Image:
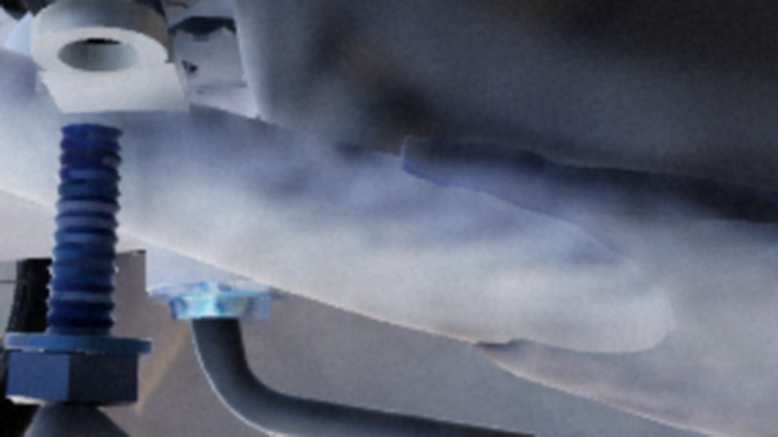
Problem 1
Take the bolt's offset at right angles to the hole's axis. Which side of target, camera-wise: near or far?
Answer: Far.
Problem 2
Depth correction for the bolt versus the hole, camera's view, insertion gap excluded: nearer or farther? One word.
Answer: nearer
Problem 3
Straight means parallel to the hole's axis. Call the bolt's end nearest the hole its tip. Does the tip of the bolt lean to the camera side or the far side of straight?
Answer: It leans to the camera side, by 5°.
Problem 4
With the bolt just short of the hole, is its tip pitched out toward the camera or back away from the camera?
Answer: Out toward the camera
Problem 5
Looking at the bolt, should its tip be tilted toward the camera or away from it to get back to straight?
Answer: away
